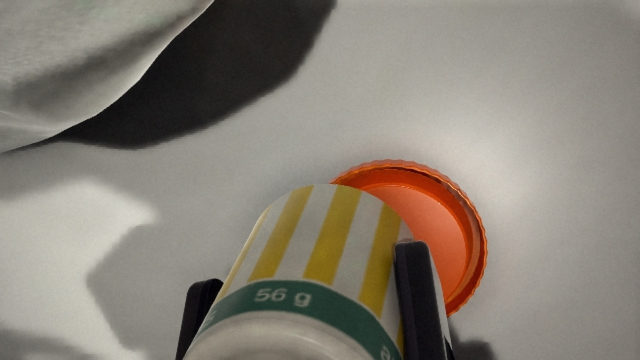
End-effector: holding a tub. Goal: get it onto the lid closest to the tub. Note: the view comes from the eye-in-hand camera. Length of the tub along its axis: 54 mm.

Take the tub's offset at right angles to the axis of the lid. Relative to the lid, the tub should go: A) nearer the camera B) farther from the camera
A
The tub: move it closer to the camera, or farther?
Closer
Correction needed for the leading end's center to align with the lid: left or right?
right
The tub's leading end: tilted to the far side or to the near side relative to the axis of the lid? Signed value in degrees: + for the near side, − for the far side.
-1
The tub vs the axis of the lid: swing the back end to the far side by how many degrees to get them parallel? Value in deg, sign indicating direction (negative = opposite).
1
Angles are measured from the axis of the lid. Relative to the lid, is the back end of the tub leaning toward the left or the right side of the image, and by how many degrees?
Toward the left side, 2 degrees
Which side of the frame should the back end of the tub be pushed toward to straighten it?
Right
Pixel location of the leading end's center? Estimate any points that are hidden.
(331, 267)
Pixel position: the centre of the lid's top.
(390, 255)
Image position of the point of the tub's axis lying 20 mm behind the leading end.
(318, 309)
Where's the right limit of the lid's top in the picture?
(468, 268)
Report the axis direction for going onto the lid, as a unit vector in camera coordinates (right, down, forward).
[0.15, -0.32, 0.93]
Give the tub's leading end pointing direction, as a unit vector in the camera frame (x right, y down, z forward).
[0.18, -0.30, 0.94]
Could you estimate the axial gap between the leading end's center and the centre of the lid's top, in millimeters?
8.7 mm
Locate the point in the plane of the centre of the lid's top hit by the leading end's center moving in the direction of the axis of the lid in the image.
(335, 252)
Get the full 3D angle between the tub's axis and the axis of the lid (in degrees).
2°
